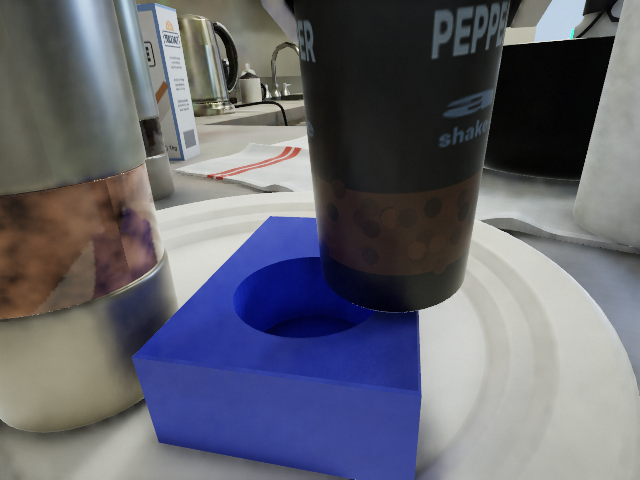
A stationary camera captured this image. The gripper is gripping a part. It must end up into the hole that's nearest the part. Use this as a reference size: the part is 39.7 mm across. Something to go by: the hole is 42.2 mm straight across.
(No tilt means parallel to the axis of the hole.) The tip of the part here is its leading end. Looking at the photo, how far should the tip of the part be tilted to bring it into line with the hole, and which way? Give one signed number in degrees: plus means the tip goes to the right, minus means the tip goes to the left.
-1.7°
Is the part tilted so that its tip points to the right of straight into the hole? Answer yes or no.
yes
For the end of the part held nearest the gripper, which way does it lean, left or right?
left
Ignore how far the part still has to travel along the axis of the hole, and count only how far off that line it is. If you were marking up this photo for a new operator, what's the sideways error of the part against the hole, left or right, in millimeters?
Right, 23.6 mm
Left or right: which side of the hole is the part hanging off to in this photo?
right
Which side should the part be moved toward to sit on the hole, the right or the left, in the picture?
left
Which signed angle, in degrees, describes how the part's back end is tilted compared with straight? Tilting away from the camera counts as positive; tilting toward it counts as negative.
-9.4°
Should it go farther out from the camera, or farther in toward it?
Farther in toward the camera, 4.5 mm.
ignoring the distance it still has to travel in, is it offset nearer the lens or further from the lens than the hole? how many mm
further from the lens, 4.5 mm
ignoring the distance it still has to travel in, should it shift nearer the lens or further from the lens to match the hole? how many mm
nearer the lens, 4.5 mm
